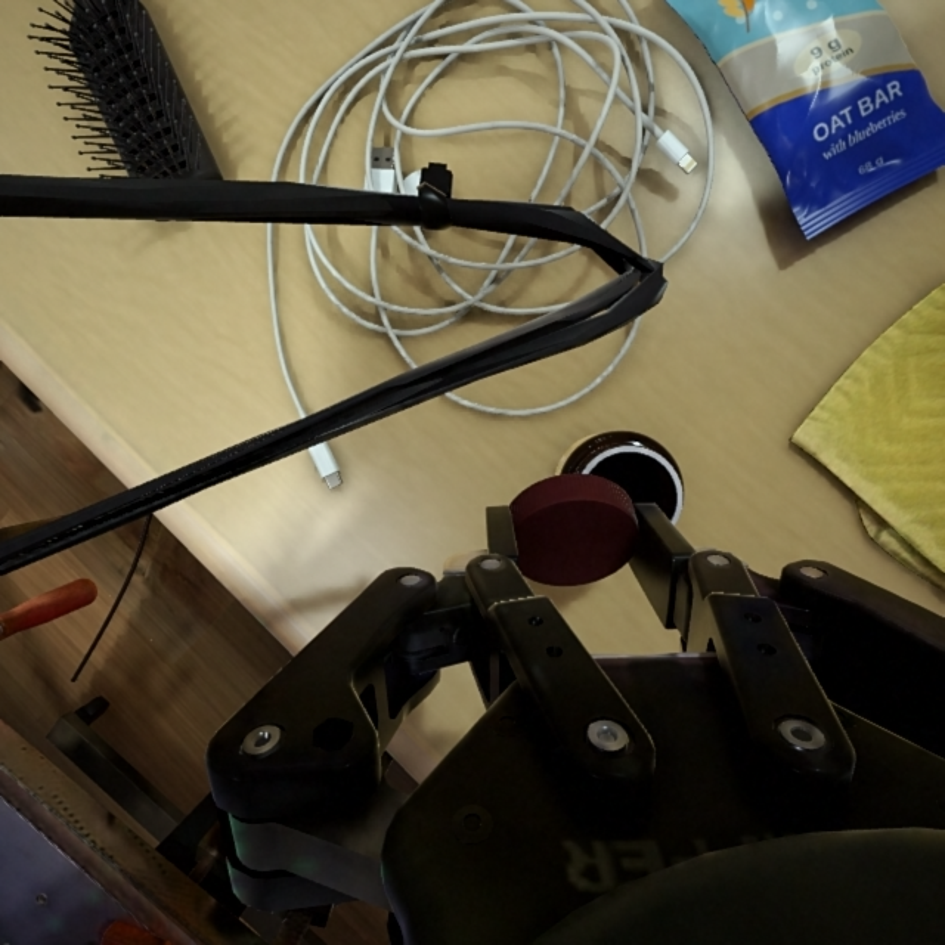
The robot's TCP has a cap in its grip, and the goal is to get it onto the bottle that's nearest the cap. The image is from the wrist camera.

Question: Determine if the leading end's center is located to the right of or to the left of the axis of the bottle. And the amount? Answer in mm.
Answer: Left, 20.7 mm
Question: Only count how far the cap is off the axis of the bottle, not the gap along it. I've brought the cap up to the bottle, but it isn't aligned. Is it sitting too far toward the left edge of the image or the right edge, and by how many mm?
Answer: The left edge, 20.7 mm
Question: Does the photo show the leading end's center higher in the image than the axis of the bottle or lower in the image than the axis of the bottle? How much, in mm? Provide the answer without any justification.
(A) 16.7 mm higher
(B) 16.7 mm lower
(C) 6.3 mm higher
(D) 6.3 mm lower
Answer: D
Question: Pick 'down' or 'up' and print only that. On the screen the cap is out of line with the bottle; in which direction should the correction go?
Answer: up
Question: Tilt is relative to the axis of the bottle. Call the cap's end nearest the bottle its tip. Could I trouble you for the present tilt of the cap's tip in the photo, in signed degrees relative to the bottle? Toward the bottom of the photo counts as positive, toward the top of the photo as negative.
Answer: -38°
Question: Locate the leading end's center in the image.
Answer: (567, 521)
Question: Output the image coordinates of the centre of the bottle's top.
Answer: (628, 498)
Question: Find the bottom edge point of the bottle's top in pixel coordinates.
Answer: (627, 550)
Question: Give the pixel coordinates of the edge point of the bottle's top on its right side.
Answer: (683, 499)
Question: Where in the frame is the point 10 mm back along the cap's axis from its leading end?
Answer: (572, 545)
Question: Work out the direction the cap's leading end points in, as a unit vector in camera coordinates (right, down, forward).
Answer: [-0.01, -0.66, 0.75]
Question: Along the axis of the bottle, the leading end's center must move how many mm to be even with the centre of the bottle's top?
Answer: Hard to tell when looking along the axis: probably 0 to 18 mm. A look from the side would settle it.
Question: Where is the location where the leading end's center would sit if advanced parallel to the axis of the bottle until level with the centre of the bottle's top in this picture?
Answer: (566, 515)
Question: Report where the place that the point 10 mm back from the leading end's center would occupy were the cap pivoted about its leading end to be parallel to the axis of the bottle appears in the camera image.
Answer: (568, 526)
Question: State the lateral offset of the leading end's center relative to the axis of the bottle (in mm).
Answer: 21.6 mm
